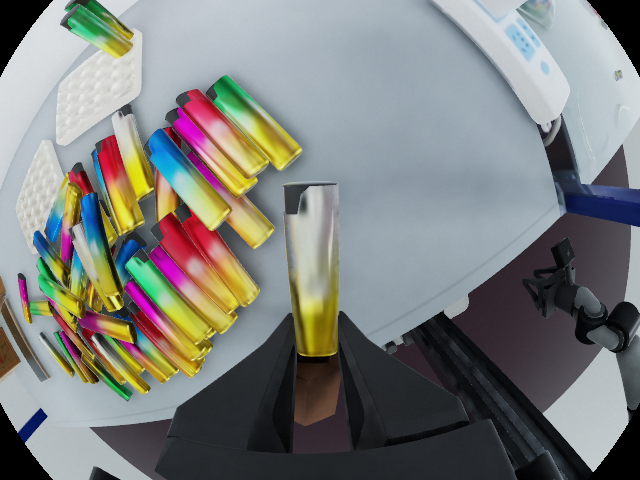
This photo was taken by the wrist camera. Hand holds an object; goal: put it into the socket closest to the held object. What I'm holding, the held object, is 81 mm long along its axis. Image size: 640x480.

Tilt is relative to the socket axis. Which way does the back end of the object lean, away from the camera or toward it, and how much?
Toward the camera, 8 degrees.
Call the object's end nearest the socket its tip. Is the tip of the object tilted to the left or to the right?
The tip is tilted to the right.
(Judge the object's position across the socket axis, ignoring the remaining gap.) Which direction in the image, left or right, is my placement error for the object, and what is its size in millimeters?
Right, 5 mm
